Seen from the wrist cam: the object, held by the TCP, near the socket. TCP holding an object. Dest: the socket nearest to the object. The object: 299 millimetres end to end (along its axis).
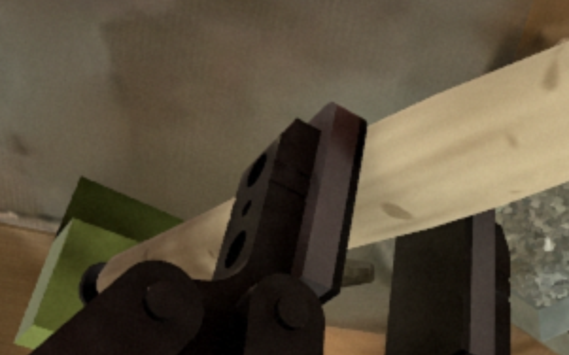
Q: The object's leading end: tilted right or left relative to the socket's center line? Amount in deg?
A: 0°
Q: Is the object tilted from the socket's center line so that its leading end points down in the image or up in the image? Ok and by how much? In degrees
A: 7° up
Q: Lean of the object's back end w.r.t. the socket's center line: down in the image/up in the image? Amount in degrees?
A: 7° down
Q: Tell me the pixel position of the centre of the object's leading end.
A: (118, 285)
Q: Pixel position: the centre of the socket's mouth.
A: (112, 290)
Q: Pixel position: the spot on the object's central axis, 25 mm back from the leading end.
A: (136, 277)
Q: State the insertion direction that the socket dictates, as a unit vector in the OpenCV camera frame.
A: [-0.48, 0.37, 0.80]
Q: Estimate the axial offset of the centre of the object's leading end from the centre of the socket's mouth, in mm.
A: 15
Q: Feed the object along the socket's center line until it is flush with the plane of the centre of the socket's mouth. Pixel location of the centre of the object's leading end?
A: (107, 293)
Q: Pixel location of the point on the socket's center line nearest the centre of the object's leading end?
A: (123, 282)
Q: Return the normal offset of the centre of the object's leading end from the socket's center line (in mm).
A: 2
